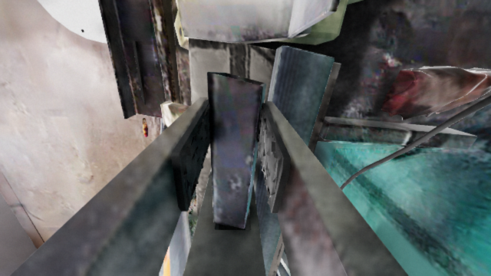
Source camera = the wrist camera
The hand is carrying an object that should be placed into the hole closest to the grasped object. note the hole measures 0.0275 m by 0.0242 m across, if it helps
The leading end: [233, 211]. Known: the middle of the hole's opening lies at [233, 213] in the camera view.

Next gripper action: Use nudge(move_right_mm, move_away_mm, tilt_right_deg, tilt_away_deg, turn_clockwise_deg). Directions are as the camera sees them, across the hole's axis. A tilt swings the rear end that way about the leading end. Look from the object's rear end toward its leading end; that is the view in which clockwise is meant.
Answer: nudge(-0.1, -0.1, 0, -1, -13)
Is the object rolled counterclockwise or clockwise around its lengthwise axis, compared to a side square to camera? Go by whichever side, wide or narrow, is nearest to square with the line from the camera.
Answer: Clockwise
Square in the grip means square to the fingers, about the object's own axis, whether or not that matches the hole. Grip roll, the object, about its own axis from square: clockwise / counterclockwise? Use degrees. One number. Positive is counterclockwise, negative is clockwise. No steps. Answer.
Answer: -12.6
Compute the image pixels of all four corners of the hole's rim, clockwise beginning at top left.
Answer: [218, 198], [248, 199], [251, 230], [214, 229]
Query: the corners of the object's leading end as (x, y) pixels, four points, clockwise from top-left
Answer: [225, 195], [250, 200], [244, 229], [213, 223]
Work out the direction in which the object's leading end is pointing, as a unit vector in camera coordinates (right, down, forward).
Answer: [-0.07, 0.93, 0.37]
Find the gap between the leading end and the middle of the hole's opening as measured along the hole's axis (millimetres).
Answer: 1.9
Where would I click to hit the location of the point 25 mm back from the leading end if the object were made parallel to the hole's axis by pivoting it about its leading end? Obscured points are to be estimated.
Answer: [235, 183]
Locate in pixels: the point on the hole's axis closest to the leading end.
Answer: [233, 211]
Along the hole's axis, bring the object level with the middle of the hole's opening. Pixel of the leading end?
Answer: [233, 212]
